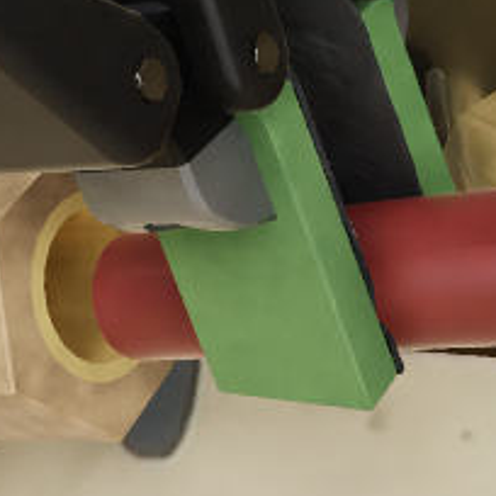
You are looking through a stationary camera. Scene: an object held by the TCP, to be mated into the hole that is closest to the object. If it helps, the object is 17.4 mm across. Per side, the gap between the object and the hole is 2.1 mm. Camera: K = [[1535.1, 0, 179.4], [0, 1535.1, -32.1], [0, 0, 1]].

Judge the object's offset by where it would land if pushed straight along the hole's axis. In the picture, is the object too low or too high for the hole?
It's too low in the picture.
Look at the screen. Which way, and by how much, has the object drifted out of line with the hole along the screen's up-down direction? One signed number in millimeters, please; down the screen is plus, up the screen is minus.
+2 mm
